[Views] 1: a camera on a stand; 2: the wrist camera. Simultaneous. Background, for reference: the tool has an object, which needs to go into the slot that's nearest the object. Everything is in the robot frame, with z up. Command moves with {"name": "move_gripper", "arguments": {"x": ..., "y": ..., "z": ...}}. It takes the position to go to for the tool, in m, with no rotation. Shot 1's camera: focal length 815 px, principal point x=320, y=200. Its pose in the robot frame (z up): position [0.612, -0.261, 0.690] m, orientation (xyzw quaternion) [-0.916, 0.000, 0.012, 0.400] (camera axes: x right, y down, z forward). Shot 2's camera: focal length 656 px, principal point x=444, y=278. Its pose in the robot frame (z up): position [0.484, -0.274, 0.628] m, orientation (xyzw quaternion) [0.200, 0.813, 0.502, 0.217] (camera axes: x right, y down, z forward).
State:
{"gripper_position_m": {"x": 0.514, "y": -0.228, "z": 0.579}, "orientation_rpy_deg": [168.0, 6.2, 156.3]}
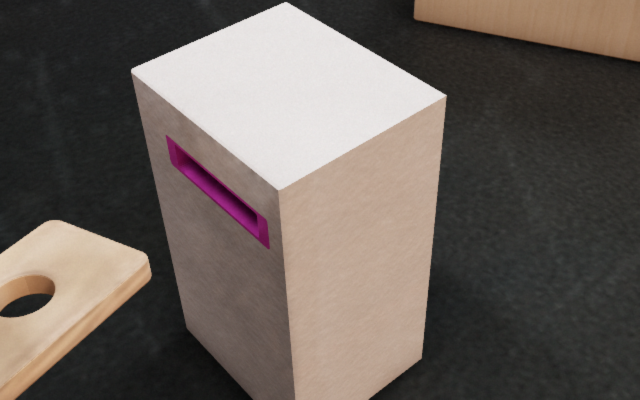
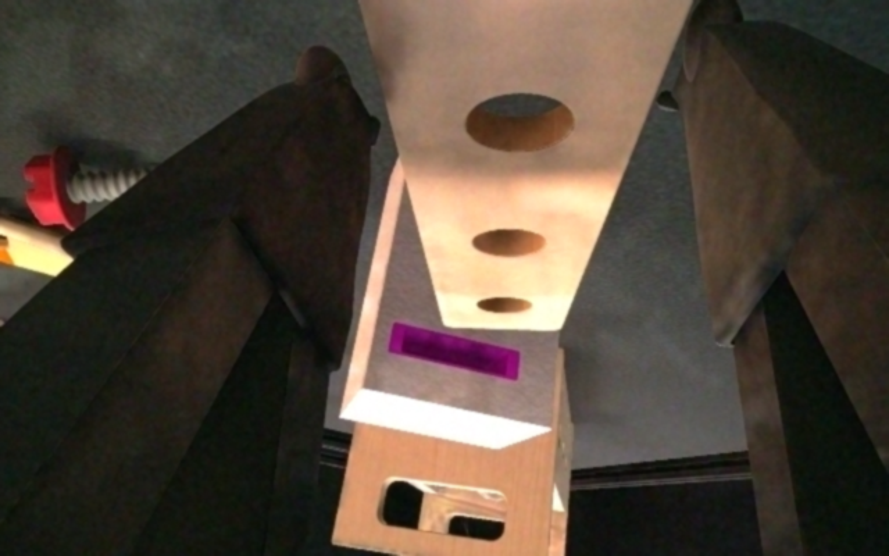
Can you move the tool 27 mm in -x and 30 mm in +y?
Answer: {"name": "move_gripper", "arguments": {"x": 0.487, "y": -0.198, "z": 0.579}}
